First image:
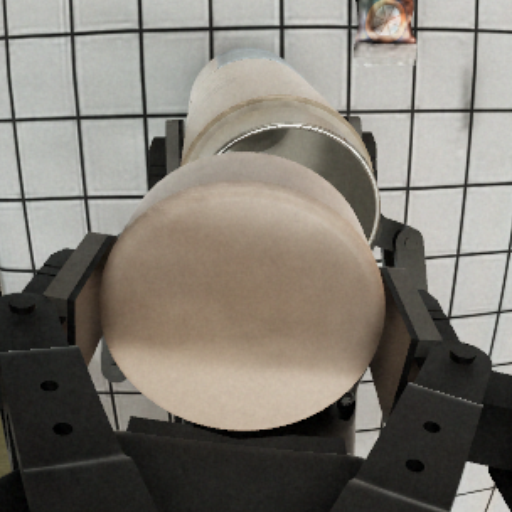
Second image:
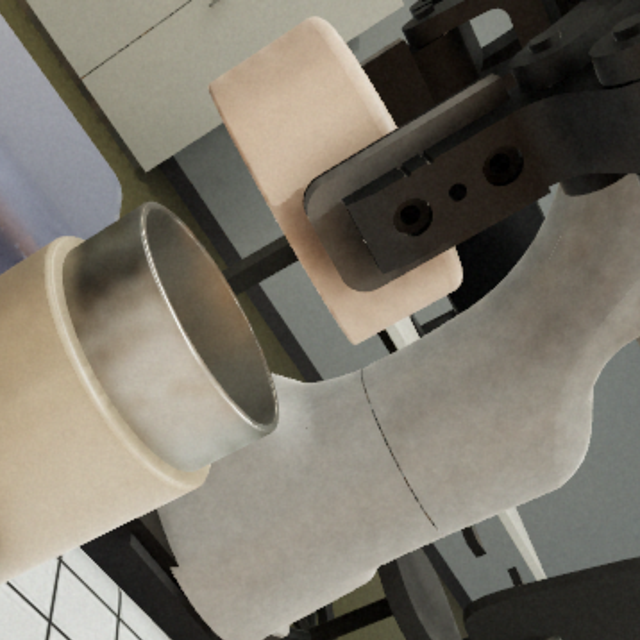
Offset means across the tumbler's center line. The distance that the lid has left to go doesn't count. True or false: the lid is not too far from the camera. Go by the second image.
False
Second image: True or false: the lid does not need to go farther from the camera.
True
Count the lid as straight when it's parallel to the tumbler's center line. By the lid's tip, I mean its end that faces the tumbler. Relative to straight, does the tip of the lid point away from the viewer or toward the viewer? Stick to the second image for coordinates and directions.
toward
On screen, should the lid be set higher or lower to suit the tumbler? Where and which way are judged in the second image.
lower
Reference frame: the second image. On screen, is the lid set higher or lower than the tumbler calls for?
higher
